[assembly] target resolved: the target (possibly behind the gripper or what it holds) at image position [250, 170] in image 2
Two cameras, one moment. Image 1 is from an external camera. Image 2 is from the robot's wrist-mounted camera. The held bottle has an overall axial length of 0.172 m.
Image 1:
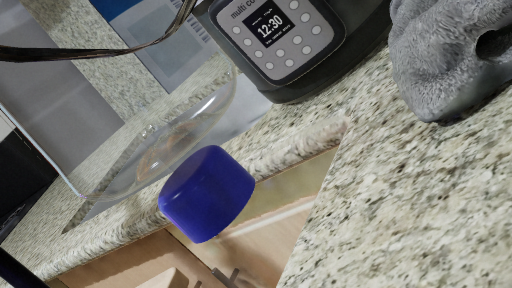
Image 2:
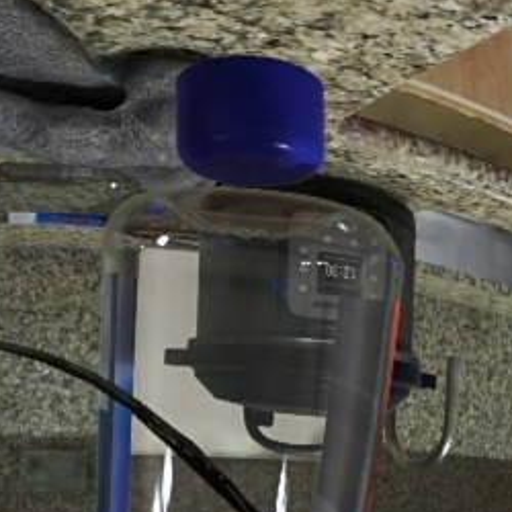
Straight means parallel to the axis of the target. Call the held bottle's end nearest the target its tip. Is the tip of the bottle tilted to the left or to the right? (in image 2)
The tip is tilted to the right.

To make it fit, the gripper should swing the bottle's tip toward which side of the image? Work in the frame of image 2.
Left

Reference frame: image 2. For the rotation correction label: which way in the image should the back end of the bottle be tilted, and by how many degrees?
Right, 2°

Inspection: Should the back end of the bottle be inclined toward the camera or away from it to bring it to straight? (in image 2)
The back end should be inclined 8° toward the camera.

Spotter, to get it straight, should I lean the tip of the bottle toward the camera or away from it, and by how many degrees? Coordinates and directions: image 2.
Away from the camera, 8°

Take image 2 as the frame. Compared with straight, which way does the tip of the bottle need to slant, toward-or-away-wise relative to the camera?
Away from the camera

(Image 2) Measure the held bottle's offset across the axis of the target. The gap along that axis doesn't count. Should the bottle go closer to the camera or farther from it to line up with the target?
Closer

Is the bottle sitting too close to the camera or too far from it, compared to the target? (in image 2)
Too far
